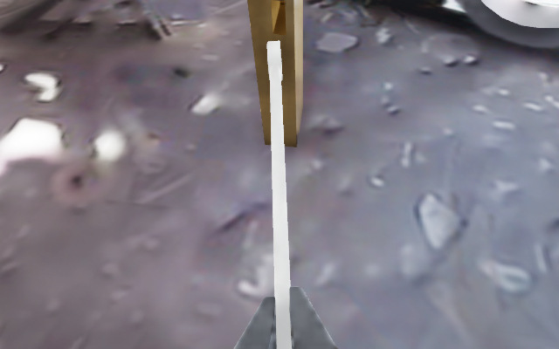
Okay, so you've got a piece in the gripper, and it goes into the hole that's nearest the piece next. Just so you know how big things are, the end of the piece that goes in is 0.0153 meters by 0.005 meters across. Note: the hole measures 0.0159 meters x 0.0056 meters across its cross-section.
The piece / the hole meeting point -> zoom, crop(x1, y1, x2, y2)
crop(150, 0, 370, 220)
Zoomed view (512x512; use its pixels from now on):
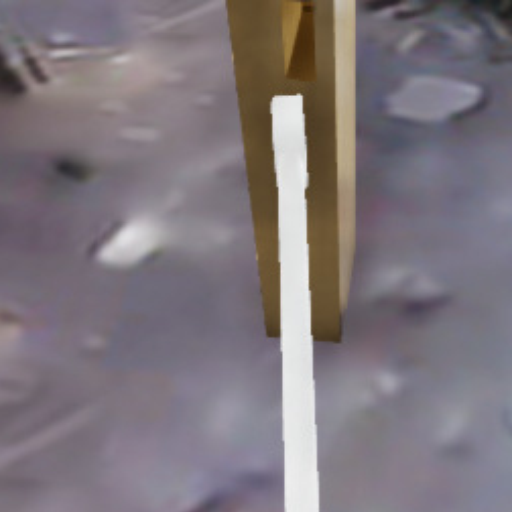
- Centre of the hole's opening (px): (298, 42)
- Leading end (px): (289, 113)
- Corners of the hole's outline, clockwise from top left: (280, 0), (313, 1), (316, 81), (285, 79)
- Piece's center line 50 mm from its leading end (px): (296, 337)
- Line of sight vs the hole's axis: 36°
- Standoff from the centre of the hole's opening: 11.7 mm
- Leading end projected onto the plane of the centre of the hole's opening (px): (298, 72)
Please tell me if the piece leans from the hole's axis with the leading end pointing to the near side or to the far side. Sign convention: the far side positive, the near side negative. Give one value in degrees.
2
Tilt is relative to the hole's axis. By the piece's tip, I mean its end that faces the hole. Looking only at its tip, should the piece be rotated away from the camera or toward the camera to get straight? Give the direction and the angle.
Toward the camera, 2°
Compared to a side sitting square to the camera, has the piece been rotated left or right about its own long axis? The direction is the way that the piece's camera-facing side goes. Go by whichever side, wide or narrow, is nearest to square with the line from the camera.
Left
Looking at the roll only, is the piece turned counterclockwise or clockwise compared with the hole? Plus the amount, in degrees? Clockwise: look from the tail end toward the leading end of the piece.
Counterclockwise, 1°
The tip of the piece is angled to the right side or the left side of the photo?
It is angled to the left side.
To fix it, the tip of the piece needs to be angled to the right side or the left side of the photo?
It needs to be angled to the right side.
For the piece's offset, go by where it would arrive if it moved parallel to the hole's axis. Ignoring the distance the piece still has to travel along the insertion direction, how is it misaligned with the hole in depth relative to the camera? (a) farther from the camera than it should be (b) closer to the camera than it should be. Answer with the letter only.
a
